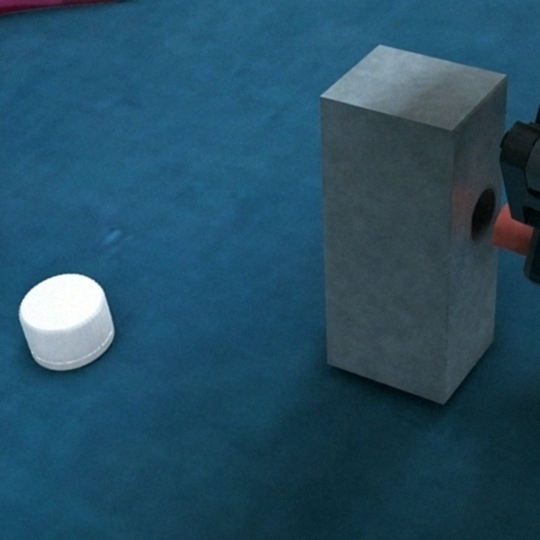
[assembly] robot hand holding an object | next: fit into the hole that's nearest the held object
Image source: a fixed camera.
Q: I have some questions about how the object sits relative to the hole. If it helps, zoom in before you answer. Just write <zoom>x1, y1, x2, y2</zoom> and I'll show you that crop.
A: <zoom>420, 170, 540, 290</zoom>
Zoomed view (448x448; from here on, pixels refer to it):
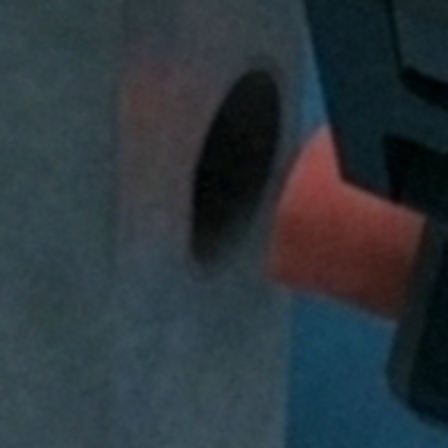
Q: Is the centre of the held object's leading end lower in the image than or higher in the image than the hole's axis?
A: lower
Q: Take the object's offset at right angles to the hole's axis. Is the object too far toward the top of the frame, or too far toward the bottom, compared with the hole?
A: Too far toward the bottom
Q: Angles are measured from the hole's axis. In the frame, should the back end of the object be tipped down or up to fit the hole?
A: up
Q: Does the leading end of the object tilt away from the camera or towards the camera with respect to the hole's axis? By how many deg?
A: towards, 1°
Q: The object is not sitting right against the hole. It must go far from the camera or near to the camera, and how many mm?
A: Near to the camera, by 1.4 mm.
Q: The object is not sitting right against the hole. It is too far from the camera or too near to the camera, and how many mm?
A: Too far from the camera, by 1.4 mm.
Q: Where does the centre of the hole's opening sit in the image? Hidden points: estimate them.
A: (235, 165)
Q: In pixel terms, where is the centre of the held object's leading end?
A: (308, 204)
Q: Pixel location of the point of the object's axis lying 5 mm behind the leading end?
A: (359, 222)
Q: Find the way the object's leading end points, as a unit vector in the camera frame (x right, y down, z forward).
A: [-0.84, -0.33, 0.43]
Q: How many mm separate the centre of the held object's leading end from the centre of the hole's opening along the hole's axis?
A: 7.0 mm
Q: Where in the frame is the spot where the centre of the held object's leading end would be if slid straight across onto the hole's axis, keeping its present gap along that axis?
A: (308, 186)
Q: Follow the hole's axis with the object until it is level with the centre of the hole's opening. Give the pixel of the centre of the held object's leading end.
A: (235, 183)
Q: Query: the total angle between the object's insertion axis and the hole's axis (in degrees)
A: 3°
